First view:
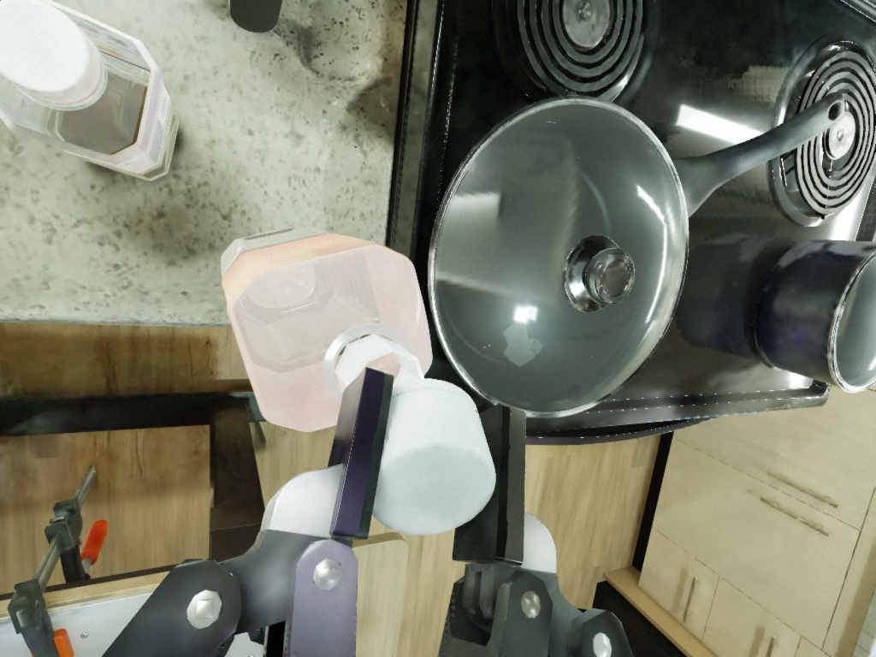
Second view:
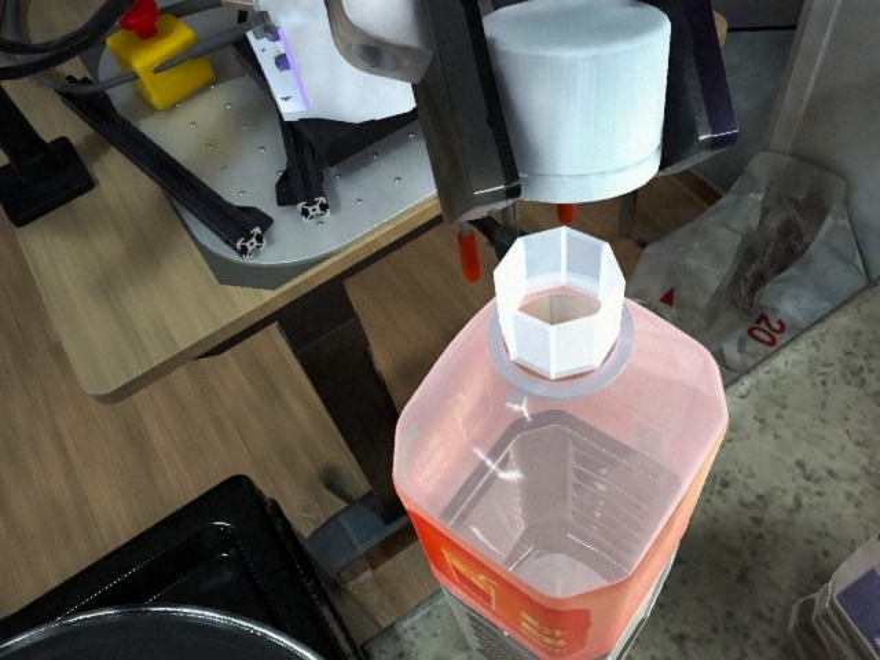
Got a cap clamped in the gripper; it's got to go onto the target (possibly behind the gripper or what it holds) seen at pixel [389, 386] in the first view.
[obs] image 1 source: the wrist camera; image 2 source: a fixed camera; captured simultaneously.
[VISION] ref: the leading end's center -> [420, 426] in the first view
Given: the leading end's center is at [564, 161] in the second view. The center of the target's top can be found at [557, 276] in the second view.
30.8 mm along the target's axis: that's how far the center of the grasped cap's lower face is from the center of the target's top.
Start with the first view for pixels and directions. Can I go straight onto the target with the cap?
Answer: Not yet. Swing the cap's back end 15° right and 13° up in the image, pivoting on its leading end. Shift the cap 2.0 mm right. Then guide it straight on.
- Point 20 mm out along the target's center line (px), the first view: [412, 409]
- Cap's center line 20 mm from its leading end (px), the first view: [430, 482]
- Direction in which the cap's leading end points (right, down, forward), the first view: [-0.15, -0.46, 0.87]
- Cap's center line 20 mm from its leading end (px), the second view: [567, 41]
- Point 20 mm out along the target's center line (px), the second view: [557, 211]
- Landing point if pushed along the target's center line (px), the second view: [564, 270]
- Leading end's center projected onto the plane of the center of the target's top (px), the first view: [384, 388]
